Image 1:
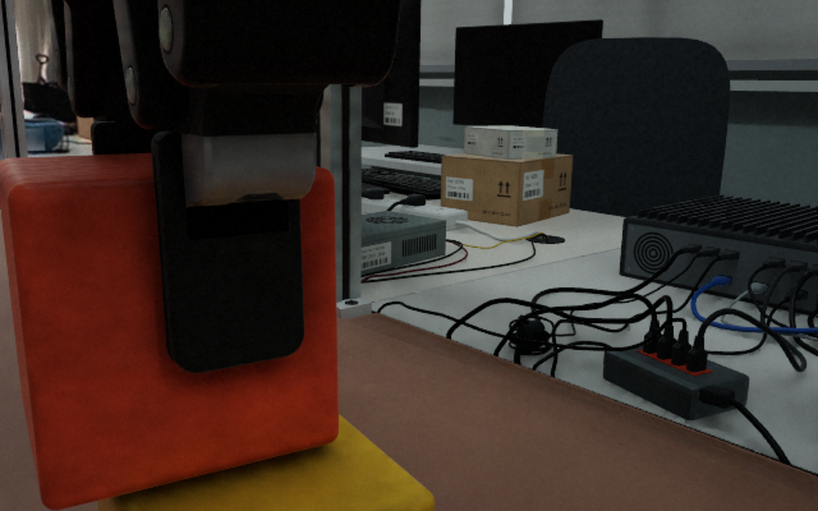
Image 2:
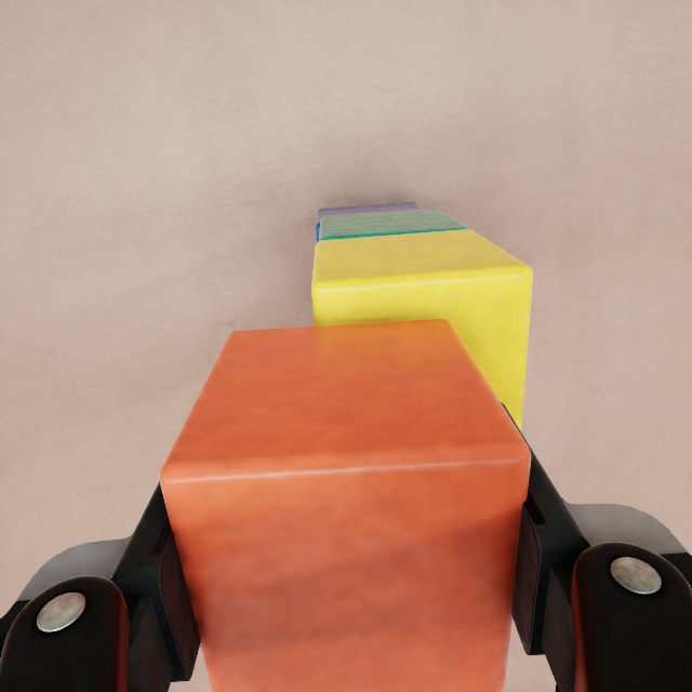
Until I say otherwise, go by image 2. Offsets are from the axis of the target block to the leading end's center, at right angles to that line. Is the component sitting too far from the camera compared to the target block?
Yes
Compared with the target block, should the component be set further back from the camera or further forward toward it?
Further forward
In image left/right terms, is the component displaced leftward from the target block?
Yes
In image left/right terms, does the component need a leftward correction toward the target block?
No
